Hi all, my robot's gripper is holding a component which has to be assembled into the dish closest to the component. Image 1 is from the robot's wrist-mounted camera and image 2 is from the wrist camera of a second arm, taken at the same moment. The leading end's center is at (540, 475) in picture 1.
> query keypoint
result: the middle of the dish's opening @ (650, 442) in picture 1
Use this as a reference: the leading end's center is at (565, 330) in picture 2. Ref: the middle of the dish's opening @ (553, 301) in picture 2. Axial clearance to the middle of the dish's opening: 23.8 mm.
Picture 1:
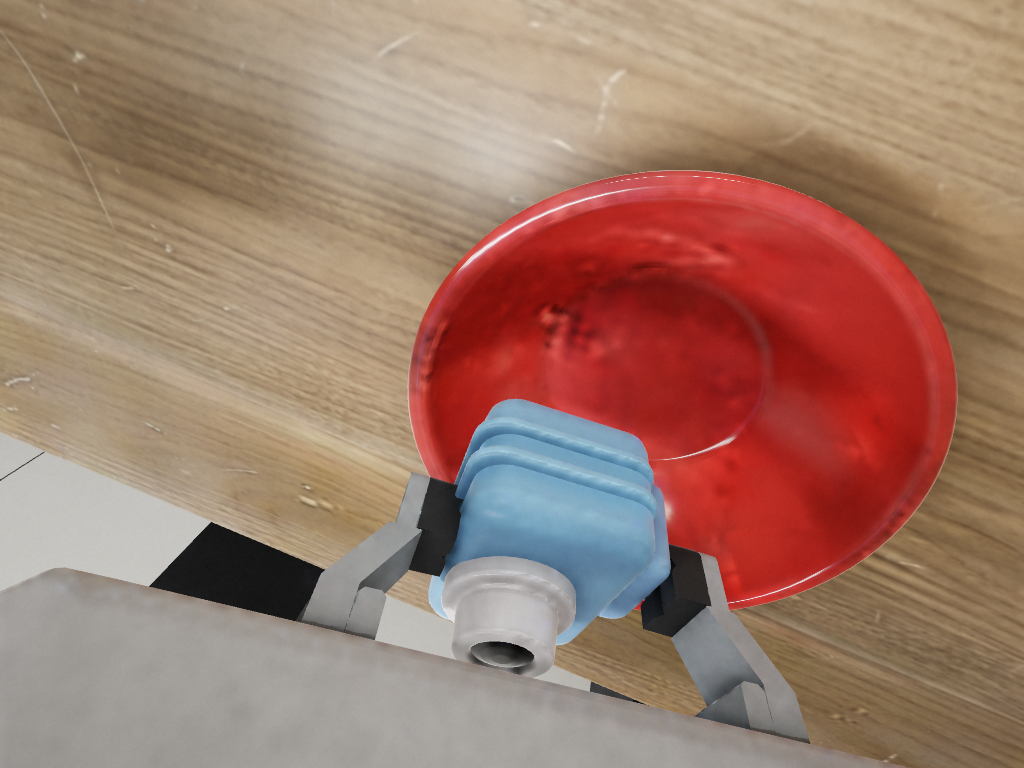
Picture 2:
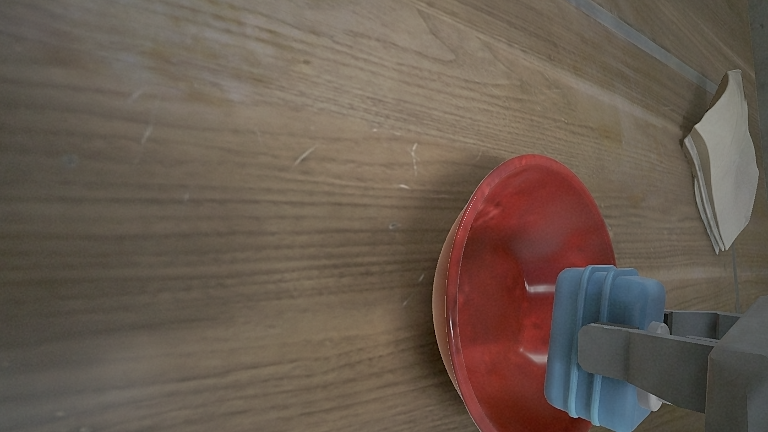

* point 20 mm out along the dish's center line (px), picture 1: (650, 482)
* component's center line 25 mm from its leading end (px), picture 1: (533, 551)
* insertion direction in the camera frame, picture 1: [0.21, -0.49, 0.84]
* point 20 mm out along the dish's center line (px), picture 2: (588, 304)
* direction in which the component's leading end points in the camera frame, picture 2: [-0.74, -0.08, 0.67]
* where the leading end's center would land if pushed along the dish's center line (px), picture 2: (521, 326)
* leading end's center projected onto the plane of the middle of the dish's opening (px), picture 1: (551, 430)
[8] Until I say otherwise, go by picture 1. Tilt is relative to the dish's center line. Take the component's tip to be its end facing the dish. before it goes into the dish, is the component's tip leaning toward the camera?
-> yes
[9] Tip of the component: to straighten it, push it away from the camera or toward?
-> Away
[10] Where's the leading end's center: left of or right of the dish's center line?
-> left
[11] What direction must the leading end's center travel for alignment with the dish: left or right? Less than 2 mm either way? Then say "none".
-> right
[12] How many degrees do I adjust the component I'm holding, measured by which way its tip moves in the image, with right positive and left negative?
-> 6°
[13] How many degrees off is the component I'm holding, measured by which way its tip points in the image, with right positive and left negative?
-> -6°
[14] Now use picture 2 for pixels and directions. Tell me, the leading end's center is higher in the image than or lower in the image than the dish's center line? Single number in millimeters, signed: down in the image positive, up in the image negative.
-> 14
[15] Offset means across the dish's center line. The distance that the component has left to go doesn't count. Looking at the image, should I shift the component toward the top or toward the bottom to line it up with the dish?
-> Shift it toward the top of the image.
